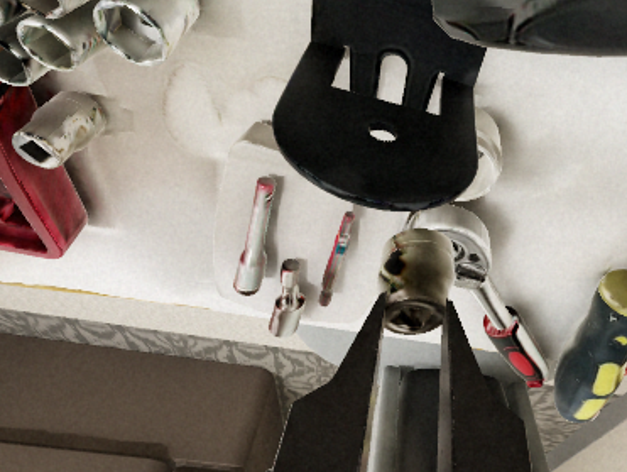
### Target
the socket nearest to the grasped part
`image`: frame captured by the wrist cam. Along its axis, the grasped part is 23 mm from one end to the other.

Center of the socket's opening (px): (460, 172)
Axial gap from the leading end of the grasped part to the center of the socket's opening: 29.1 mm
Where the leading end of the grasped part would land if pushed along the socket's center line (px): (424, 182)
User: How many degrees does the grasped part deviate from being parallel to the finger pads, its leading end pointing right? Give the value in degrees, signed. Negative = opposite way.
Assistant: 0
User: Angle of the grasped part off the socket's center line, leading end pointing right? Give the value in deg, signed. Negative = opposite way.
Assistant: -1
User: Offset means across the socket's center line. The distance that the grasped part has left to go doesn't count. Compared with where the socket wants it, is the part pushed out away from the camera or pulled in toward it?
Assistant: Pushed out
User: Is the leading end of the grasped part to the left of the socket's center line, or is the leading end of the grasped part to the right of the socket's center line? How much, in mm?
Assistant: Left, 11.1 mm
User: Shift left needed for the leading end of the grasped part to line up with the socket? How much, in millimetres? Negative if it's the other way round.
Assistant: -11.1
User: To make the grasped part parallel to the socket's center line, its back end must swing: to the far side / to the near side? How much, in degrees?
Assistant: Far side, 1°
